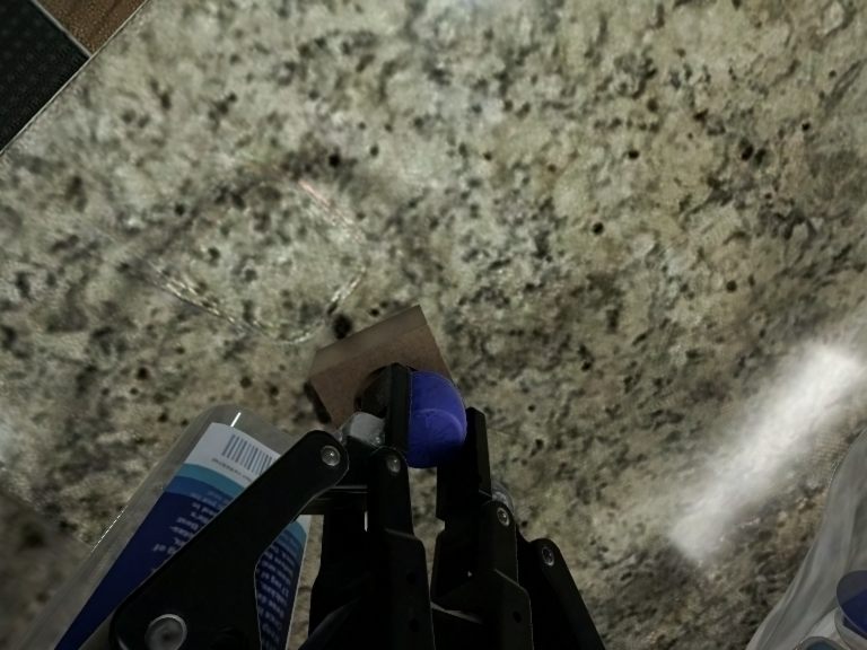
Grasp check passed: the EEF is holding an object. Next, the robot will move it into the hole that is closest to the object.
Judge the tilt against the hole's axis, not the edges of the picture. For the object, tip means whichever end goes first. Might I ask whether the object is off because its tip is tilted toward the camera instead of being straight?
Yes
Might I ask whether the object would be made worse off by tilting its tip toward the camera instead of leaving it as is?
Yes
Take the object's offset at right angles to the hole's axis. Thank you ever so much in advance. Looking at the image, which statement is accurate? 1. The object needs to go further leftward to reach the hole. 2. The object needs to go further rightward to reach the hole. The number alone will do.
1
